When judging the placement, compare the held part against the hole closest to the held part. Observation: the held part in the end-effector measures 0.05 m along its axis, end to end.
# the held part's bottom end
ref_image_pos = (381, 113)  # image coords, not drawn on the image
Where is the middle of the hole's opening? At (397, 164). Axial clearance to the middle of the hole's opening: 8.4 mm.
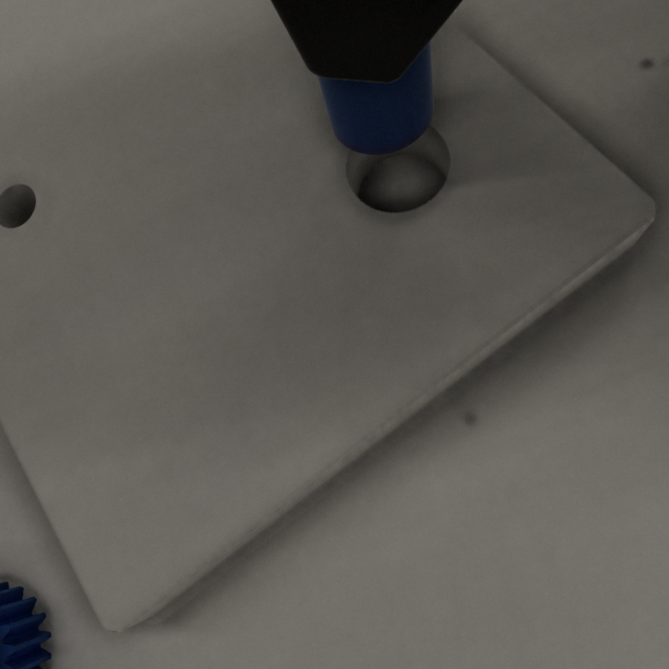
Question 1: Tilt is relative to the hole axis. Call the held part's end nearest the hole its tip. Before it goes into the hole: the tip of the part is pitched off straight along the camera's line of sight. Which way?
Toward the lens

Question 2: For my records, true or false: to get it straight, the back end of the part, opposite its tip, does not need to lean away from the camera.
True

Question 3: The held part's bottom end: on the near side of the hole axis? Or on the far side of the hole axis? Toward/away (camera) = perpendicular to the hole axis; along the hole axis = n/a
Far side
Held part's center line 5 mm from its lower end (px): (377, 92)
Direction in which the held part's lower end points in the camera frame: [0.27, 0.40, 0.88]
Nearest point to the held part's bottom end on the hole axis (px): (392, 140)
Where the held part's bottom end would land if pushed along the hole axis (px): (386, 139)
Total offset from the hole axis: 5.0 mm
